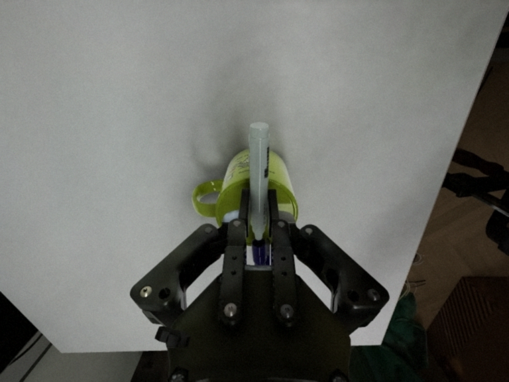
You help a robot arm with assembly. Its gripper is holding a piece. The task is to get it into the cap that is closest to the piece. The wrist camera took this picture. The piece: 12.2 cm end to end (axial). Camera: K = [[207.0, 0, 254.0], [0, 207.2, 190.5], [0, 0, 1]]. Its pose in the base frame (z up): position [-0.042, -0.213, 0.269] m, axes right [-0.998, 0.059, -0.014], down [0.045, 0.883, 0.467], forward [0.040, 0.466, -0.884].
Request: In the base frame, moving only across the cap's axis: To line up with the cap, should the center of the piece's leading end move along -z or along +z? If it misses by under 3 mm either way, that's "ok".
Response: ok

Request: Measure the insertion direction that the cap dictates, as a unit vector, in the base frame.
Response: [0.00, 1.00, 0.01]

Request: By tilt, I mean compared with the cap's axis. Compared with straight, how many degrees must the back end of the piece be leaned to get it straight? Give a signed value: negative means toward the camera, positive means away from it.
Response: +10°

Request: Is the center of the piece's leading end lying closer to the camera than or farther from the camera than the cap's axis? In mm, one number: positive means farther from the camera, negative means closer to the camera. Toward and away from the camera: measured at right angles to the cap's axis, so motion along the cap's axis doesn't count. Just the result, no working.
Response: -2

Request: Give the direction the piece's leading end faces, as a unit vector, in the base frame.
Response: [0.05, 0.98, -0.17]

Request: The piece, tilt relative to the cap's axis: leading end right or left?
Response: Left

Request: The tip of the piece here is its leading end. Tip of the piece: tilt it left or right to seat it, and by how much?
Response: Right by 3°
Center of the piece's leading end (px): [258, 242]
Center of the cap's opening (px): [258, 242]
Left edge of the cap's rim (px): [252, 242]
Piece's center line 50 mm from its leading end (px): [258, 205]
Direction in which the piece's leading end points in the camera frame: [0.01, 0.79, 0.61]
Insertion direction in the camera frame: [0.06, 0.89, 0.46]
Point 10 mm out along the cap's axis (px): [258, 234]
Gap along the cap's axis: 2 mm
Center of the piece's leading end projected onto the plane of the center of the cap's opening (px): [258, 243]
